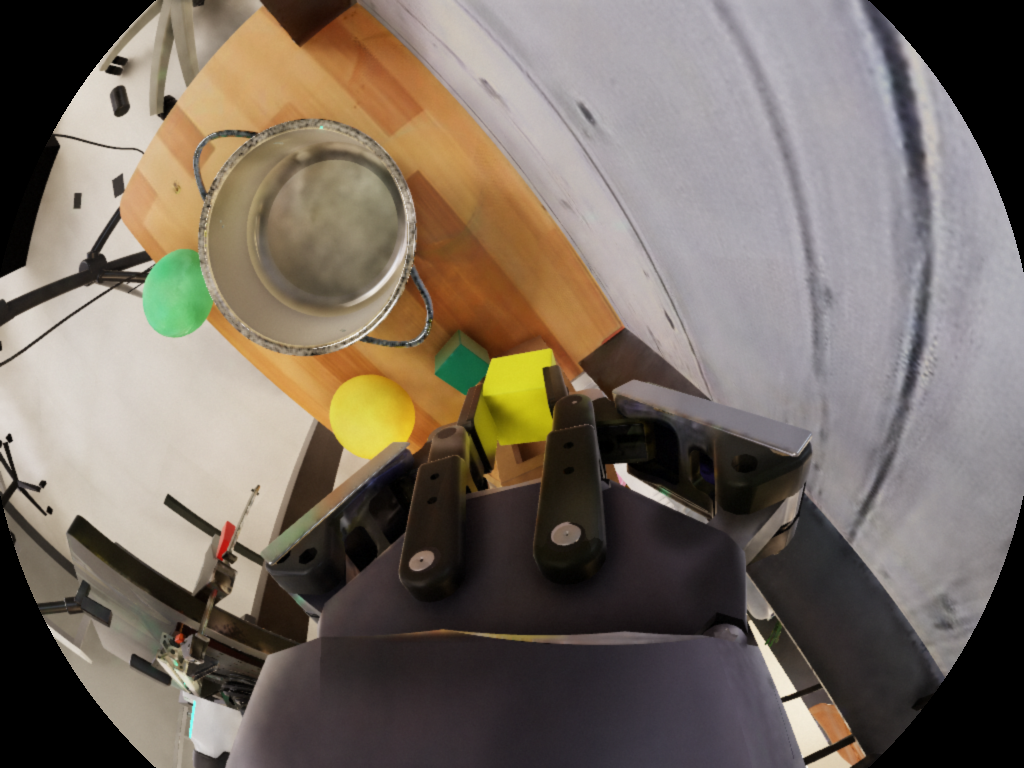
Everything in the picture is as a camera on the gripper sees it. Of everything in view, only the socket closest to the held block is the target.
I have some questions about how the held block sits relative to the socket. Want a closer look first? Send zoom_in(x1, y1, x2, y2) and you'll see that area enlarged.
zoom_in(470, 350, 680, 560)
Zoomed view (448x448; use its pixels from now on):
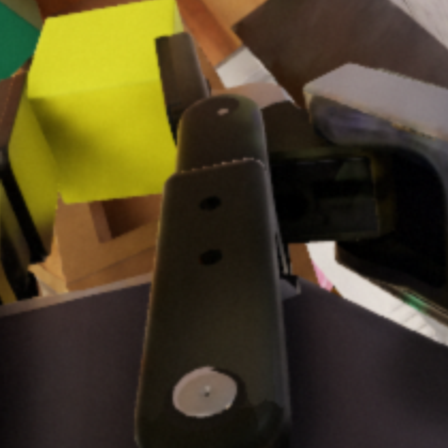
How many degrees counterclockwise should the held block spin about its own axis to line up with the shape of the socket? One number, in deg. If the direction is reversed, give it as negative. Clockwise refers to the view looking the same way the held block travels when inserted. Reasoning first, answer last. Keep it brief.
Across its leading end, its midline runs from x=72, y=159 to x=201, y=142
Matched to the socket, that would run from x=73, y=173 to x=198, y=129
So it's rolled about 18° clockwise
Answer: 18
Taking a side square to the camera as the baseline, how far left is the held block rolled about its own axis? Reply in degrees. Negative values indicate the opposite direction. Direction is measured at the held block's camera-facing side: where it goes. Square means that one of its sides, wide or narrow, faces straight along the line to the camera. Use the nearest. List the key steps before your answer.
Across its leading end, its midline runs from x=72, y=159 to x=201, y=142
Square to the camera, that would run from x=72, y=172 to x=198, y=131
So it's rolled about 16° left
Answer: 16
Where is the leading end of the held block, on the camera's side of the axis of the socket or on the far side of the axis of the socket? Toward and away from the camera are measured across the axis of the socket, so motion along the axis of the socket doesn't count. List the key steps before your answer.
Leading end at x=135, y=151, socket at x=149, y=169
Gap along the axis ≈ 18.5 mm
Pushed straight in, it lands at x=164, y=206
Its miss has a component of 39.2 px towards the camera
Scale that way ≈ 2.72 px/mm
Offset = 39.2 / 2.72 = 14.4 mm
Answer: camera's side
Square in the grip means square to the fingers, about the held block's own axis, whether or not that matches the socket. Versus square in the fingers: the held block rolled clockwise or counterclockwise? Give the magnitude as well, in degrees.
clockwise, 10°
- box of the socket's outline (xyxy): [75, 103, 235, 245]
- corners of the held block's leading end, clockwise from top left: x=81, y=118, x=201, y=101, x=200, y=190, x=63, y=206
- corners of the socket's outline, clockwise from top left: x=75, y=157, x=193, y=103, x=235, y=182, x=99, y=245
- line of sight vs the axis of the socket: 50°
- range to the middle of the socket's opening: 19.3 cm
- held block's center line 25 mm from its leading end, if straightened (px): x=91, y=65
